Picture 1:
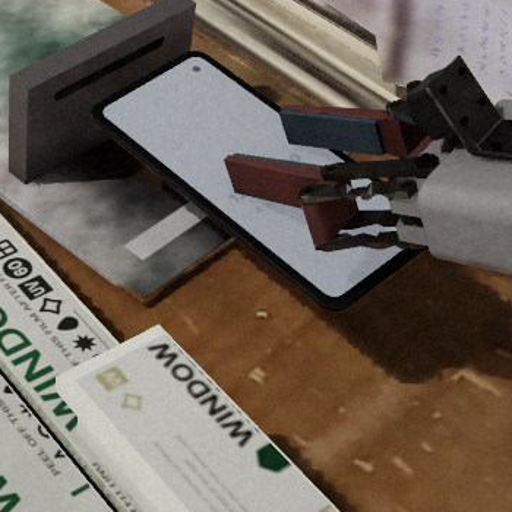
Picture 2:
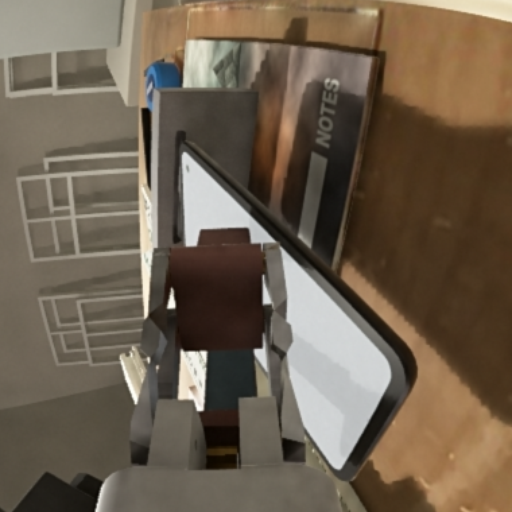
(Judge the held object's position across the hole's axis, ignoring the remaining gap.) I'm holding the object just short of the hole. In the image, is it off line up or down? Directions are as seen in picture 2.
up

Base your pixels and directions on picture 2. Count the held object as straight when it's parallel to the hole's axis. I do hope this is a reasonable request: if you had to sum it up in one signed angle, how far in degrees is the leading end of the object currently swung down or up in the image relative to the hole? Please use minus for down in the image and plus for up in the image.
+2.5°

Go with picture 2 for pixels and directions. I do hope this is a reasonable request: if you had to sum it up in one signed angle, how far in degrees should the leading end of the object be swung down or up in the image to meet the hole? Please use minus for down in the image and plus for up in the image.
-2.5°

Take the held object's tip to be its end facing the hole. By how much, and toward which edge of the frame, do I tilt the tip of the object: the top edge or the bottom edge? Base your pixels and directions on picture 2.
2.5° toward the bottom edge

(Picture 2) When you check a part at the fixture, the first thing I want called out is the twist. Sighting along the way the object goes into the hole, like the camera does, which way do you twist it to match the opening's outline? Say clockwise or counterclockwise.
clockwise

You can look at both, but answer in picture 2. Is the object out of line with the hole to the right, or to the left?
left
